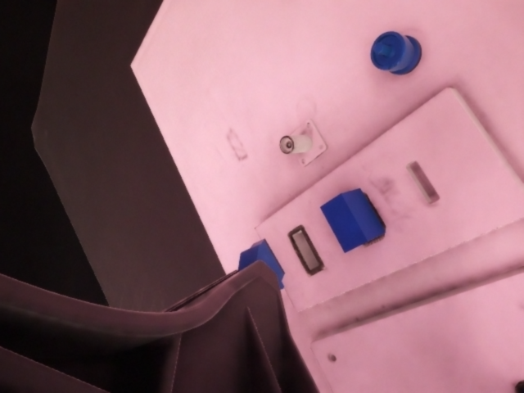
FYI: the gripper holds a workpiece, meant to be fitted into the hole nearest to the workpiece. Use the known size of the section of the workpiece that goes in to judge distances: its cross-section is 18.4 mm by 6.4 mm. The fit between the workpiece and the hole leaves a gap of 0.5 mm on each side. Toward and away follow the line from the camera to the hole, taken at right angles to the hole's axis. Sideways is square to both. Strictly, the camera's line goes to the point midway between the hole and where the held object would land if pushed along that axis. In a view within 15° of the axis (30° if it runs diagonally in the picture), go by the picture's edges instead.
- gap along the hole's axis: 23.2 mm
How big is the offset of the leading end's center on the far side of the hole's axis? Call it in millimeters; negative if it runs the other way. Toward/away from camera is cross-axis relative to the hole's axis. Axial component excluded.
1.8
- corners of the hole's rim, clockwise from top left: (291, 235), (300, 229), (319, 265), (309, 271)
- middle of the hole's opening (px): (305, 250)
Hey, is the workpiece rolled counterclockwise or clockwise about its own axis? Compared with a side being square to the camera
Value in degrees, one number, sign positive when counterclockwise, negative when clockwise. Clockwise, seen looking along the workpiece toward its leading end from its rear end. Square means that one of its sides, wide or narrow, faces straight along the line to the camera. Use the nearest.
-33
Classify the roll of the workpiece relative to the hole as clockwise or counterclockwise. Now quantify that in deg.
clockwise, 9°
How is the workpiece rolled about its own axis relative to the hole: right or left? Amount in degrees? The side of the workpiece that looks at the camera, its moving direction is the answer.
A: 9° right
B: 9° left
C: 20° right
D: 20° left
A
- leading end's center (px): (269, 258)
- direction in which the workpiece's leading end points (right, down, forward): [0.27, -0.28, 0.92]
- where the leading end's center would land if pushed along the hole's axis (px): (300, 245)
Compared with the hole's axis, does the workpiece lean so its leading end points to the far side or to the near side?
far side
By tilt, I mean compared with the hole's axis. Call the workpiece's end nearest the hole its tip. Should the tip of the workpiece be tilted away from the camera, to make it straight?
No
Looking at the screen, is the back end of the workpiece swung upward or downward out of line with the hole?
downward
